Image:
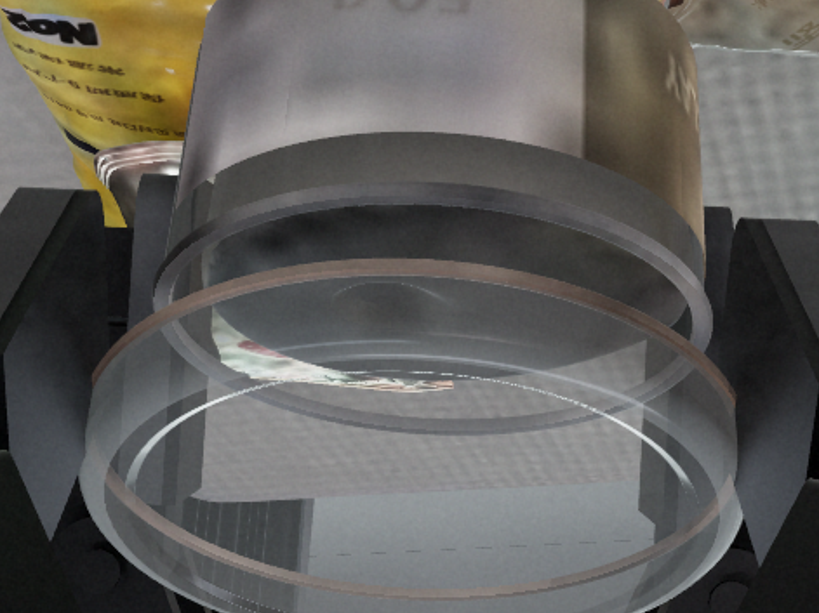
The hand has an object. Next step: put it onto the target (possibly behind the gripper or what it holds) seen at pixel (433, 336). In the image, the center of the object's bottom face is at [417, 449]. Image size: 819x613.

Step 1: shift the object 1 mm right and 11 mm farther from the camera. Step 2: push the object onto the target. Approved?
No. Swing the object's tail end 8° farther from the camera, pivoting on its leading end. Then make that move, and slide it straight on.
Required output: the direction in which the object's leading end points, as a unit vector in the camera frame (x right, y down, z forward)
[0.02, -0.82, 0.58]
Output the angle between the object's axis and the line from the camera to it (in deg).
60°
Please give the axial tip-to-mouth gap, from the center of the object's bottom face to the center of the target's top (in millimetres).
17 mm
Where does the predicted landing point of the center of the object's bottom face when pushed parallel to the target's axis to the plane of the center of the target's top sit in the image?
[424, 291]
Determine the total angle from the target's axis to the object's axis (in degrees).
8°
